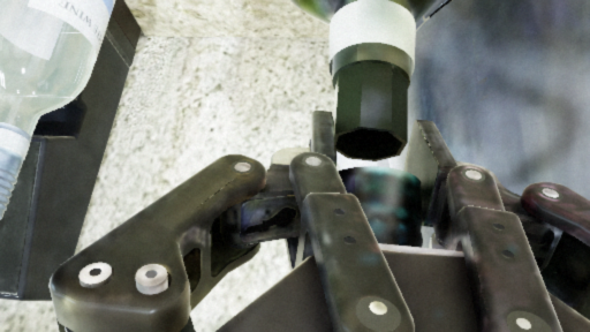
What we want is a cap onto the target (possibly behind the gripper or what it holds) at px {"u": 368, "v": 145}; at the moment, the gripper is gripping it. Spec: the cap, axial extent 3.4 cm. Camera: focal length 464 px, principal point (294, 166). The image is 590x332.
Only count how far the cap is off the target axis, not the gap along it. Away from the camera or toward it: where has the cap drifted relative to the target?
Away from it
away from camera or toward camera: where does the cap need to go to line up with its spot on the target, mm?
toward camera, 2.2 mm
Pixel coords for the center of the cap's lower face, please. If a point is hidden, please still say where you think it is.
(372, 184)
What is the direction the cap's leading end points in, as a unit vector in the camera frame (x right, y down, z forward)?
[0.08, -0.92, 0.39]
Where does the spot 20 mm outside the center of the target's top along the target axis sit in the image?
(366, 201)
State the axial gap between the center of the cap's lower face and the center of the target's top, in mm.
13.4 mm
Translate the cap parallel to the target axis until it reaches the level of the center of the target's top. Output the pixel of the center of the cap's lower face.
(373, 148)
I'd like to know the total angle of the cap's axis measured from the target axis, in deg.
1°
